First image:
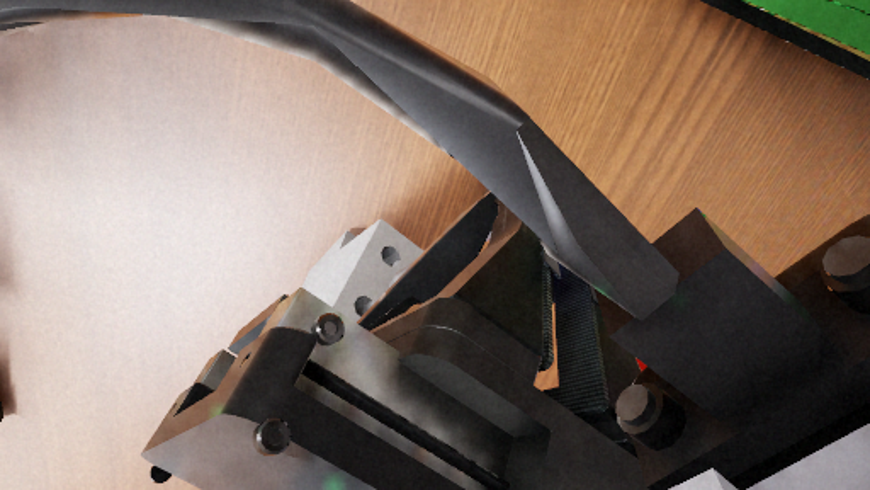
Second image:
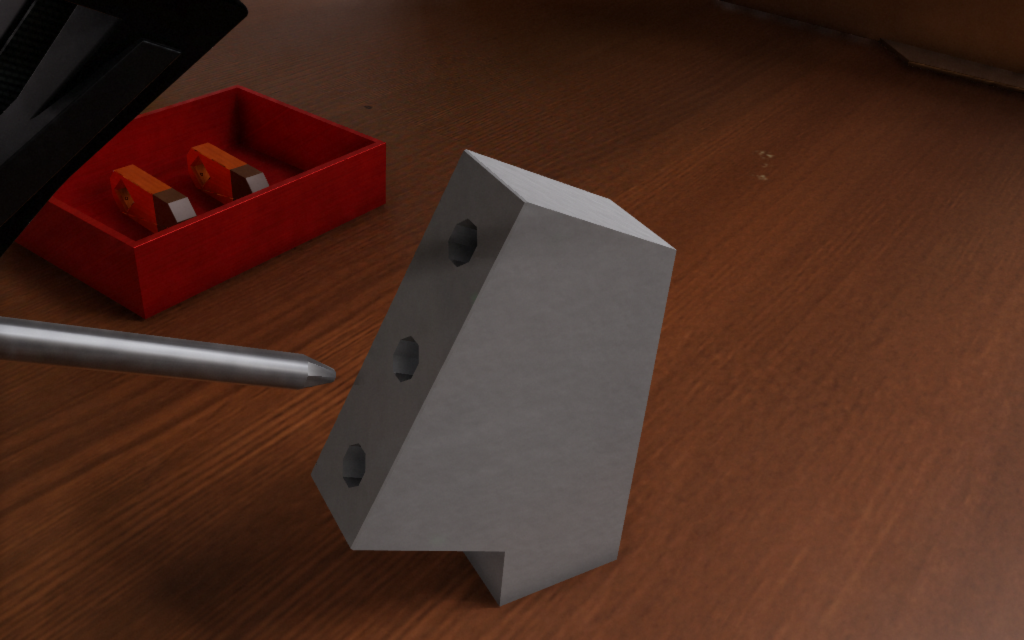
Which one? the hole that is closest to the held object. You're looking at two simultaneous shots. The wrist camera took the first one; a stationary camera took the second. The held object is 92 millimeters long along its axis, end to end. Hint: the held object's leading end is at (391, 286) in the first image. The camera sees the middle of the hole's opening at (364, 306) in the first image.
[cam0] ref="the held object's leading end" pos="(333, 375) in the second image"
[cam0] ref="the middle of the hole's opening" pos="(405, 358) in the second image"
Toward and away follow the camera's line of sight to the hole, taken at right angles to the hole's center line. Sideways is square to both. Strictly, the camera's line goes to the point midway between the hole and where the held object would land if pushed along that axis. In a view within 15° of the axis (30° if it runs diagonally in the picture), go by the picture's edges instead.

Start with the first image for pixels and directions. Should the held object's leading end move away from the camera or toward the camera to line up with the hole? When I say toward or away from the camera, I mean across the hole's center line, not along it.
Toward
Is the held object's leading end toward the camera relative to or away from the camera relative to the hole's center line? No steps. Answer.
Away
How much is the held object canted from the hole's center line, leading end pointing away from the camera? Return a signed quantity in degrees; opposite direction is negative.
-1
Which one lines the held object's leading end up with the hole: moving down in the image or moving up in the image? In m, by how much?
Down, 0.0020 m
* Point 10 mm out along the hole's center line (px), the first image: (376, 300)
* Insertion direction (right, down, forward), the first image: [-0.56, 0.33, 0.76]
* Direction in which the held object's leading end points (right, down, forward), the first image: [-0.56, 0.36, 0.75]
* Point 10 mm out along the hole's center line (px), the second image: (363, 352)
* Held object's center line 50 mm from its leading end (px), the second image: (68, 346)
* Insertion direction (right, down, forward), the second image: [0.75, 0.16, 0.64]
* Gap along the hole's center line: 0.0127 m
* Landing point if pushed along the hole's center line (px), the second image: (387, 383)
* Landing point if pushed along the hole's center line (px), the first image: (375, 295)
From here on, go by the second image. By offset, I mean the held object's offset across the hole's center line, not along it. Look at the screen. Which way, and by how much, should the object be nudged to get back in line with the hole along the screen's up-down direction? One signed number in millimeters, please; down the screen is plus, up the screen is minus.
-5.5 mm
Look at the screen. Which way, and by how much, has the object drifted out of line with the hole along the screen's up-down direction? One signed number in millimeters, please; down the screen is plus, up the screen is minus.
+5.5 mm
